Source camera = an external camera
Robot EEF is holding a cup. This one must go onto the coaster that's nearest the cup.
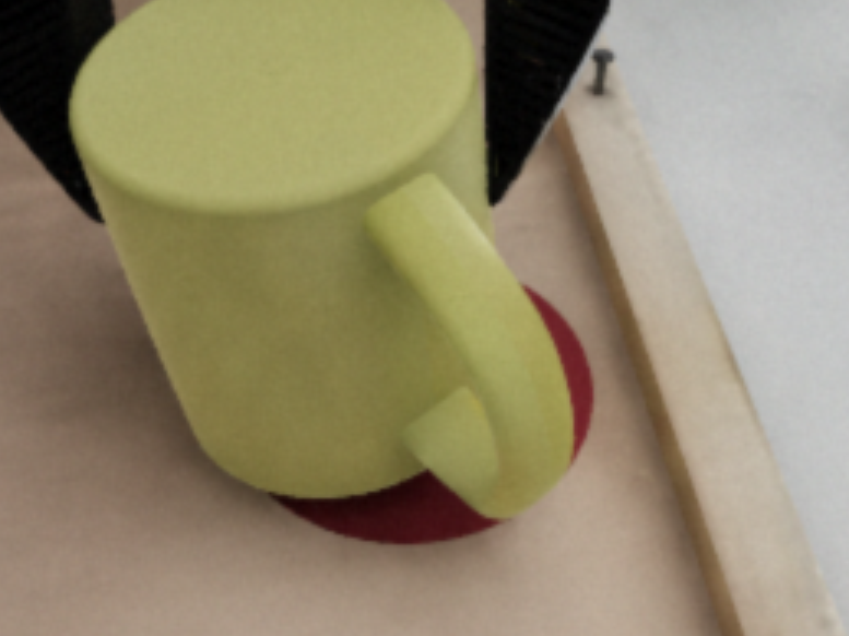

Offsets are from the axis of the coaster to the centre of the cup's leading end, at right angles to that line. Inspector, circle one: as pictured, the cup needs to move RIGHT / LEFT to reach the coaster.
Right
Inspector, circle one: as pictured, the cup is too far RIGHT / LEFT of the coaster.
Left
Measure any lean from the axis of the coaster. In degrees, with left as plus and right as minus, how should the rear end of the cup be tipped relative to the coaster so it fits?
-6.9°
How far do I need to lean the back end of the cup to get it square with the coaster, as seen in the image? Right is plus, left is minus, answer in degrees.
6.9°
